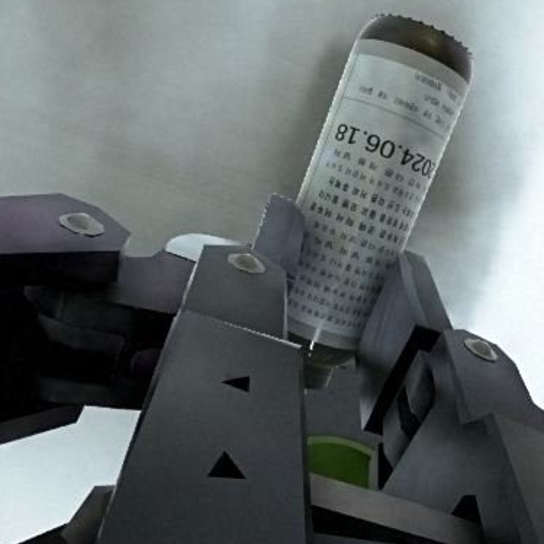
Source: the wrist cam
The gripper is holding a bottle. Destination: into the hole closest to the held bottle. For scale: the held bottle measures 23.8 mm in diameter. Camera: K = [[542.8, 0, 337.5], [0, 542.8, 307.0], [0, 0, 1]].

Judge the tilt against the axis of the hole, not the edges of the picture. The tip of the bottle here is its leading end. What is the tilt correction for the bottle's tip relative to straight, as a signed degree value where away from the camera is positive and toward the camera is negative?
+8.1°
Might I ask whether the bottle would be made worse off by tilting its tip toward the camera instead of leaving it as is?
Yes
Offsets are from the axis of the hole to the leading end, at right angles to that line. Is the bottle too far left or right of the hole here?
left
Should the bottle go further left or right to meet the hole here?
right
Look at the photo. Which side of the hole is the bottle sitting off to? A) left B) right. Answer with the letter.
A
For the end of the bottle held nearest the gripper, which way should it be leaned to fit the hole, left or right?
left
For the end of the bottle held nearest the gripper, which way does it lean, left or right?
right
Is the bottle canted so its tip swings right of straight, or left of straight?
Left
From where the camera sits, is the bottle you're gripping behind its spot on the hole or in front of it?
Behind
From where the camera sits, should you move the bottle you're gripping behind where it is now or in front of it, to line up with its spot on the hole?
In front
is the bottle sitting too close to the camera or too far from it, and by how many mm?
too far from the camera, 1.6 mm
